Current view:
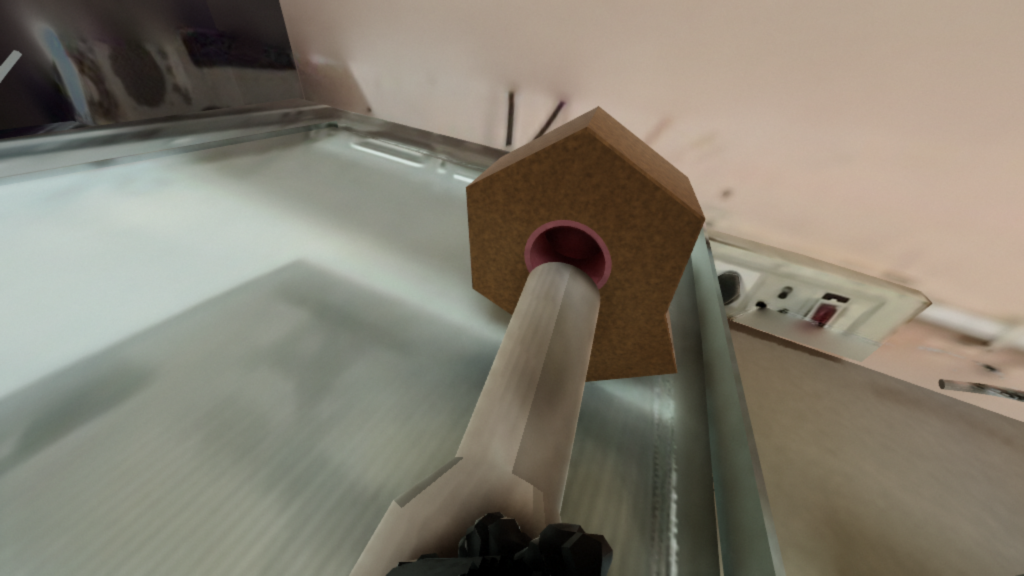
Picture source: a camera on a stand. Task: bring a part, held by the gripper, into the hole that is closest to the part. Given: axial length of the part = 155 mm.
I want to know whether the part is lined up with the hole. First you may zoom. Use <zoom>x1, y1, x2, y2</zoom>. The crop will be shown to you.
<zoom>340, 140, 750, 550</zoom>
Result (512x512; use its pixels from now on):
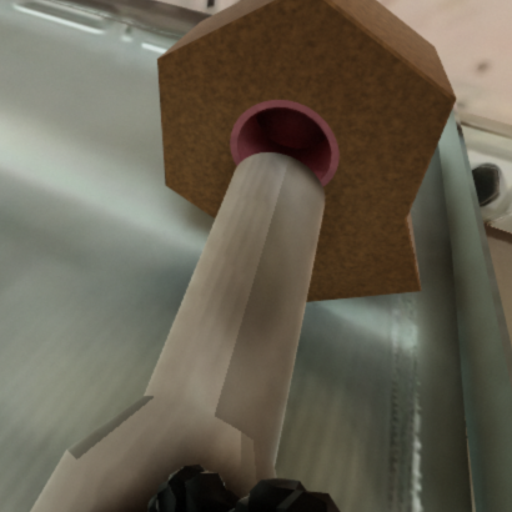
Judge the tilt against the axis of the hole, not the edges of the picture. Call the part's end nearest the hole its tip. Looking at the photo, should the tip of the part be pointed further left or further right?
It should be pointed further left.
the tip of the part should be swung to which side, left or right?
left
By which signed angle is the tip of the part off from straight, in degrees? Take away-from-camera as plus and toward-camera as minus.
-4°
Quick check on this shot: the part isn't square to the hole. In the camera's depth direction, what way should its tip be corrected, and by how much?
Away from the camera, 4°
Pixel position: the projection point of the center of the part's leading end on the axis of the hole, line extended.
(270, 196)
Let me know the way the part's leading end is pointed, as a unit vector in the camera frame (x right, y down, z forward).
[0.34, -0.62, 0.71]
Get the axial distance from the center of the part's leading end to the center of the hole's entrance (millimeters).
15 mm
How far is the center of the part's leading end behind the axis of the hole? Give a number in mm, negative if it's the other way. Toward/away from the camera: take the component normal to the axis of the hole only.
-2
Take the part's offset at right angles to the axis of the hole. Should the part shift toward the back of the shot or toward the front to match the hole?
Toward the back
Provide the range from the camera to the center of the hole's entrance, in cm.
8.4 cm
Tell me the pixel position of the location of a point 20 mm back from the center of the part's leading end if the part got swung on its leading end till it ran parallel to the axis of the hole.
(253, 278)
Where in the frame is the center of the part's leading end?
(278, 191)
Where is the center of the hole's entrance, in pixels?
(283, 151)
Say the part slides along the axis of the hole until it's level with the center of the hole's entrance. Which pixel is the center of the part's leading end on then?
(290, 146)
